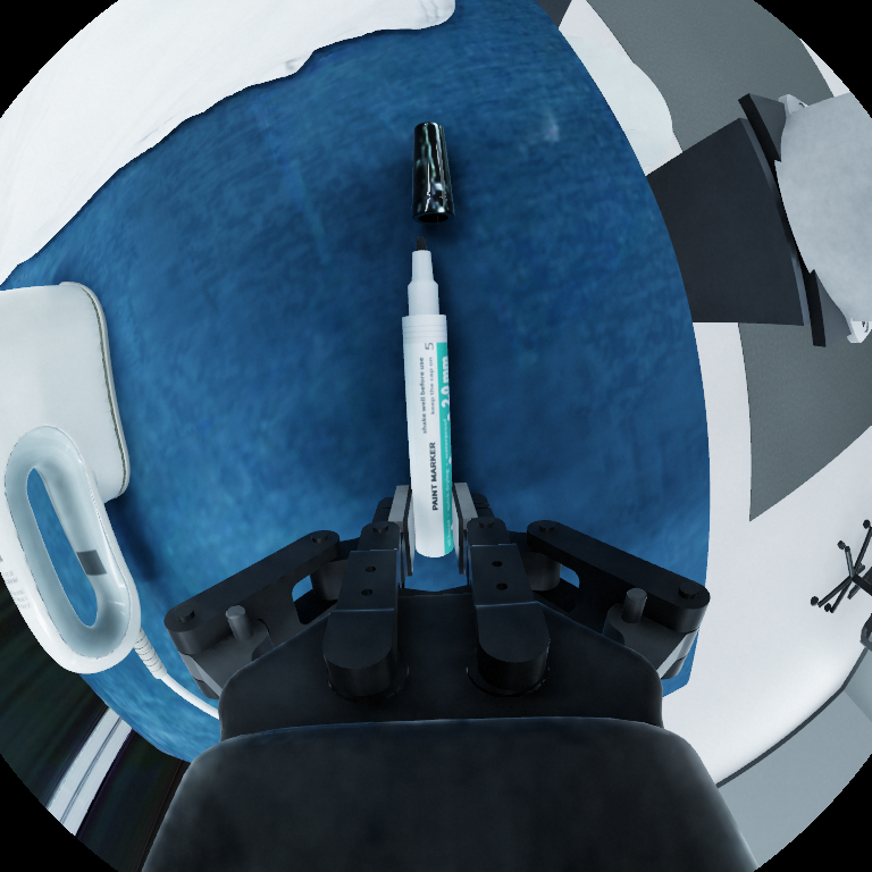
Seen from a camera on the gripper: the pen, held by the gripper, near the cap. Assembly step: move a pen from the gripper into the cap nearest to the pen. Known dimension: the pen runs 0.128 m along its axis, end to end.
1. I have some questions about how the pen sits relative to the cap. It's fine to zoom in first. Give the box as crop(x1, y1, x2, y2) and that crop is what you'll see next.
crop(350, 170, 490, 310)
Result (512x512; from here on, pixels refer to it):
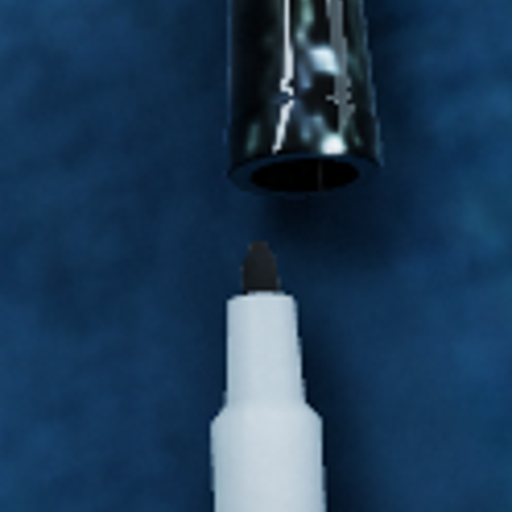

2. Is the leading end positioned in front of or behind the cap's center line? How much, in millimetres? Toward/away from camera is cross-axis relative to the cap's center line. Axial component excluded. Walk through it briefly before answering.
Leading end at (258, 242), cap at (304, 175)
Gap along the axis ≈ 8.0 mm
Pushed straight in, it lands at (255, 172)
Its miss has a component of 5.5 px toward the viewer
Scale that way ≈ 2.94 px/mm
Offset = 5.5 / 2.94 = 1.9 mm
So: In front, 1.9 mm

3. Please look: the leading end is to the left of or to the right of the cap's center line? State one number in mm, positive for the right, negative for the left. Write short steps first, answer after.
Leading end at (258, 242), cap at (304, 175)
Gap along the axis ≈ 8.0 mm
Pushed straight in, it lands at (255, 172)
Its miss has a component of 48.7 px to the left
Scale that way ≈ 9.53 px/mm
Offset = 48.7 / 9.53 = 5.1 mm
So: -5.1

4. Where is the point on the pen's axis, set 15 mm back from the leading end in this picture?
(264, 379)

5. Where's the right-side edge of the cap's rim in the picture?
(359, 173)

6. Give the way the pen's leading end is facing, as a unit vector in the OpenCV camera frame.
[-0.04, -0.97, -0.23]

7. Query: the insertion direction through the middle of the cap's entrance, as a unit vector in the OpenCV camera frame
[-0.05, -0.97, -0.25]
